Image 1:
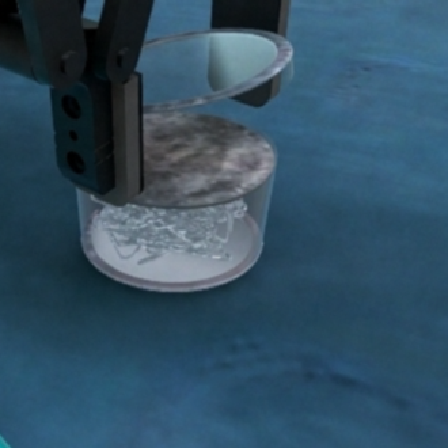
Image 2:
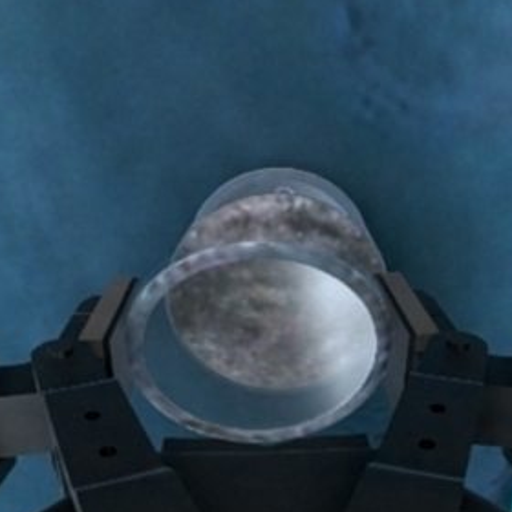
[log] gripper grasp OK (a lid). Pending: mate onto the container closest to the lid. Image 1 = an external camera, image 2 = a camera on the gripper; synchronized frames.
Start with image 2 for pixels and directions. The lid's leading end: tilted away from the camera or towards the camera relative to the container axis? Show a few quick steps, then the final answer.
Leading end at (258, 339)
10 mm back along its center line: (258, 369)
If it were straight, that would be at (255, 362)
The difference has a component of 6.9 px away from the camera
At about 3.82 px/mm, that's 6.9 / 3.82 = 1.8 mm
Its rear end leans asin(1.8 / 10) = 10° that way, so its leading end points towards the camera
Final answer: Towards
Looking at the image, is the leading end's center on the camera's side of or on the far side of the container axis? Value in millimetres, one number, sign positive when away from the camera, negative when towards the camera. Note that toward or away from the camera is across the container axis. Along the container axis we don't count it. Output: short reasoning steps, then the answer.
Image 2: leading end at (258, 339), container at (276, 299)
Image 1: leading end at (181, 86), container at (173, 154)
Let g be the gap along the axis, d the offset away from image 2's camera, and s the offset to the right in image 2
s ≈ -3.8 mm
In image 2 it looks 9.6 mm out along the axis: 0.45 g + 0.89 d + 0.02 s = 9.6
In image 1 it looks 18.8 mm out along the axis: 0.88 g + 0.3 d - 0.36 s = 18.8
Solving: g = 19.5 mm, d = 1.0 mm
Final answer: +1.0
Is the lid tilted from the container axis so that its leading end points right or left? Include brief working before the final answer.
Leading end at (258, 339)
10 mm back along its center line: (258, 369)
If it were straight, that would be at (255, 362)
The difference has a component of 3.3 px right
At about 4.61 px/mm, that's 3.3 / 4.61 = 0.7 mm
Its rear end leans asin(0.7 / 10) = 4° that way, so its leading end points left
Final answer: Left
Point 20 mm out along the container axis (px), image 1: (176, 89)
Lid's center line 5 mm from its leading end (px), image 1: (179, 69)
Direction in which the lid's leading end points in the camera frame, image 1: [0.22, 0.84, 0.50]
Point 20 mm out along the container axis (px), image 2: (274, 337)
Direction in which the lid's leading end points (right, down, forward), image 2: [0.04, -0.44, 0.90]
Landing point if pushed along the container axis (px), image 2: (261, 302)
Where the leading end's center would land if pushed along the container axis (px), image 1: (179, 148)
